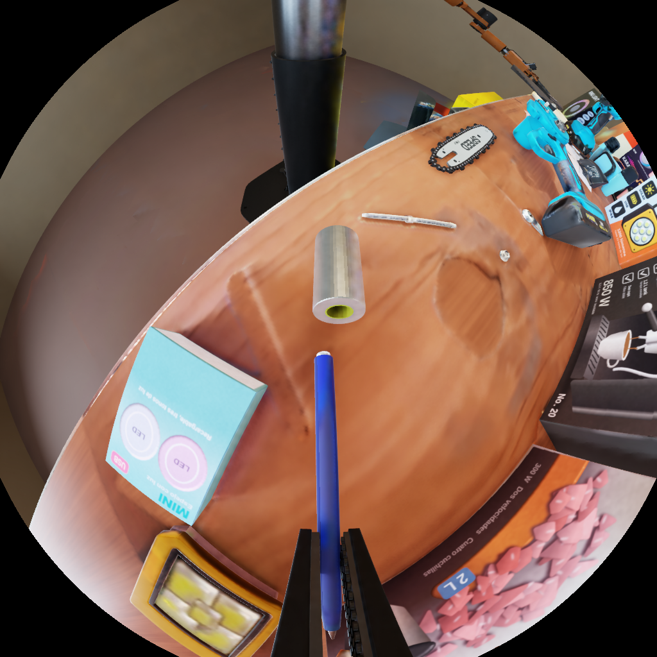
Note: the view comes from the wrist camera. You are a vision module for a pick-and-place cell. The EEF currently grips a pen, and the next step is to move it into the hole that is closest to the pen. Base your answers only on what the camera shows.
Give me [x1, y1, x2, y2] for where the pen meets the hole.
[250, 290, 390, 430]
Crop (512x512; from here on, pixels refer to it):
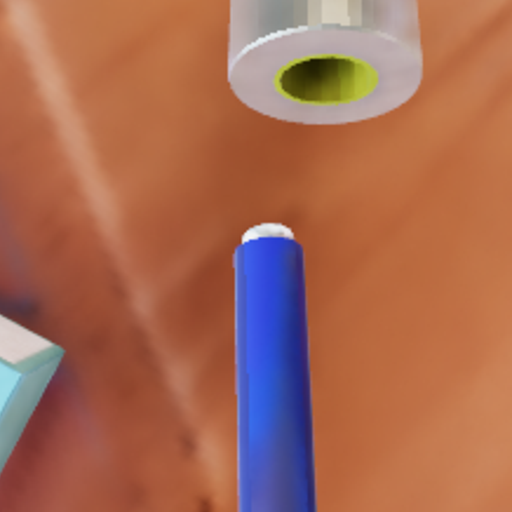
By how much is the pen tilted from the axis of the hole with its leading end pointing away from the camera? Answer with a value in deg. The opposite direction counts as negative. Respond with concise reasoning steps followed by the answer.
If it were straight, the pen would be seen about 70° from end-on
It's seen about 63° from end-on
Its tail end leans 70 - 63 = 7° closer to the camera, so its leading end points farther from the camera
=> 7
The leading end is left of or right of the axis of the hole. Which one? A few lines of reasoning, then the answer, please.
Leading end at (268, 235), hole at (325, 81)
Gap along the axis ≈ 22.0 mm
Pushed straight in, it lands at (269, 93)
Its miss has a component of 56.7 px left
Scale that way ≈ 6.91 px/mm
Offset = 56.7 / 6.91 = 8.2 mm
=> left
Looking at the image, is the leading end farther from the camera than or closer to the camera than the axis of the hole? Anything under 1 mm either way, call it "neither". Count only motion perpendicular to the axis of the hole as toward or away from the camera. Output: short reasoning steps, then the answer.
Leading end at (268, 235), hole at (325, 81)
Gap along the axis ≈ 22.0 mm
Pushed straight in, it lands at (269, 93)
Its miss has a component of 12.0 px farther from the camera
Scale that way ≈ 3.36 px/mm
Offset = 12.0 / 3.36 = 3.6 mm
=> farther
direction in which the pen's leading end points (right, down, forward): [-0.03, -0.84, 0.55]
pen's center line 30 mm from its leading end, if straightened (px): (268, 455)
